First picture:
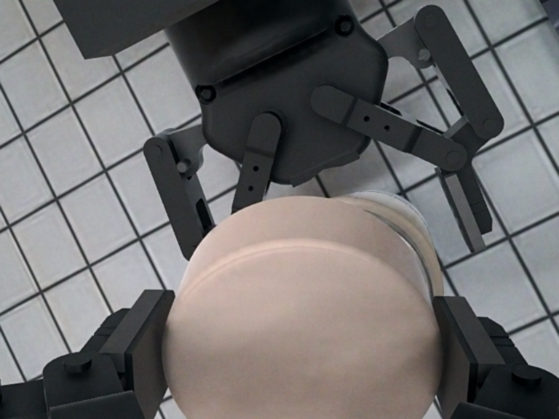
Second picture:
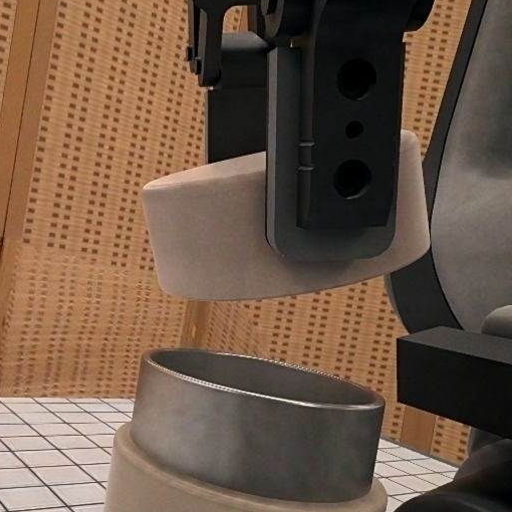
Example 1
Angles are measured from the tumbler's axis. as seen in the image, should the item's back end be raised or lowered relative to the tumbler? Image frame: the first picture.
it should be raised.
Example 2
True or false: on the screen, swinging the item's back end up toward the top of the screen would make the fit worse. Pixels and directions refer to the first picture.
False
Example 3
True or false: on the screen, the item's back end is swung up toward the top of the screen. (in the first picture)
False
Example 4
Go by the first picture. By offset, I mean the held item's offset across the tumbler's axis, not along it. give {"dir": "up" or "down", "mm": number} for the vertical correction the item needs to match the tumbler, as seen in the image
{"dir": "down", "mm": 4.3}
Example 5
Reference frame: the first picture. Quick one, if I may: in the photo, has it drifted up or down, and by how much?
Up, 4.3 mm
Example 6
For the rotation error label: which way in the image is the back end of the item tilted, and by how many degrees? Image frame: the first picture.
Right, 8°
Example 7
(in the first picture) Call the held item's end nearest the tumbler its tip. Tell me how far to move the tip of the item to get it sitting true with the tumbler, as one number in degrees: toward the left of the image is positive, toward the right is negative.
-8°
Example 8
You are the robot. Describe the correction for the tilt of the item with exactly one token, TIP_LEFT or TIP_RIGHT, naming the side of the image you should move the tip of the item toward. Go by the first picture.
TIP_RIGHT
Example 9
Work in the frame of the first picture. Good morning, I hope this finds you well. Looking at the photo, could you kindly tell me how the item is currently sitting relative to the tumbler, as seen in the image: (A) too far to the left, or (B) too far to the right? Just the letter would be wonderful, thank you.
A
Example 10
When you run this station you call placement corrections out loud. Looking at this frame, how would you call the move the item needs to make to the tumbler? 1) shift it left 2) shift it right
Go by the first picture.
2
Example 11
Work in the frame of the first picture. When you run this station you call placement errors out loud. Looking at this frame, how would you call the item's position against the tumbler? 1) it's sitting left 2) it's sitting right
1
